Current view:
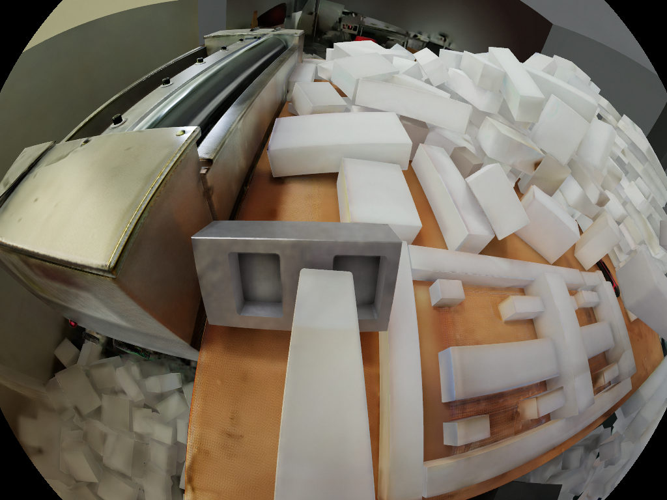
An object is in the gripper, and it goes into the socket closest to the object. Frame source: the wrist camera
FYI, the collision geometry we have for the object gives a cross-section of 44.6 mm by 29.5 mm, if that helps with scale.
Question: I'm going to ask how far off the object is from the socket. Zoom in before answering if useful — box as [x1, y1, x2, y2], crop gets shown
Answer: [150, 170, 480, 500]
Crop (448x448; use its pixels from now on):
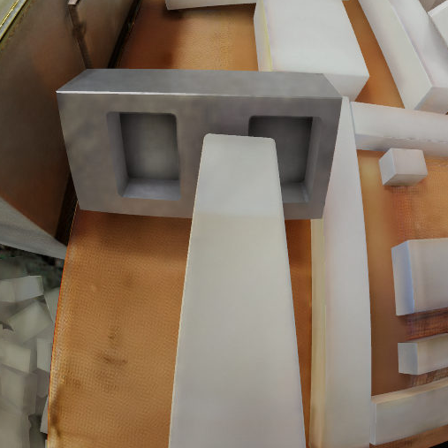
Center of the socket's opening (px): [282, 162]
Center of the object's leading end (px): [236, 173]
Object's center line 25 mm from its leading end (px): [235, 215]
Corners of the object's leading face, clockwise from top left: [205, 131], [274, 136], [262, 207], [203, 203]
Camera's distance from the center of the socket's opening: 17.1 cm
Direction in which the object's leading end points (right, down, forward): [-0.01, -0.53, 0.85]
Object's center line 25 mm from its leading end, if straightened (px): [236, 207]
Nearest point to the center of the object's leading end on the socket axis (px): [285, 177]
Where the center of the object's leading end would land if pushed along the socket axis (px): [236, 158]
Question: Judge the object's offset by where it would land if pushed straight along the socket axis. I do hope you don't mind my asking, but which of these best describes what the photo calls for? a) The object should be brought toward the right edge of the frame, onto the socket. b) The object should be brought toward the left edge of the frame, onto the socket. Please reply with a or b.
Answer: a
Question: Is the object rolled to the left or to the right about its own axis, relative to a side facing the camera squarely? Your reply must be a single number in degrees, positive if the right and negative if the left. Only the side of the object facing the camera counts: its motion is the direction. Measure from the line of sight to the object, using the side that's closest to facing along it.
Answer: 3
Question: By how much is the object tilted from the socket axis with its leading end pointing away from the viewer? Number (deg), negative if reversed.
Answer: -10
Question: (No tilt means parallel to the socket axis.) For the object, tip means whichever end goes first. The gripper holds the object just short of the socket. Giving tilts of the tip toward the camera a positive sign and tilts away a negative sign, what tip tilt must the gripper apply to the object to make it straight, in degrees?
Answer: -10°
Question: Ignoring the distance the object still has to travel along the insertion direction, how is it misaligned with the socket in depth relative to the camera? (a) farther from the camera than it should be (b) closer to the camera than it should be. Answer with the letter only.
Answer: b
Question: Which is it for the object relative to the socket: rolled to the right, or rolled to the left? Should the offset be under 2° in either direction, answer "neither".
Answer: Right
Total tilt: 11°
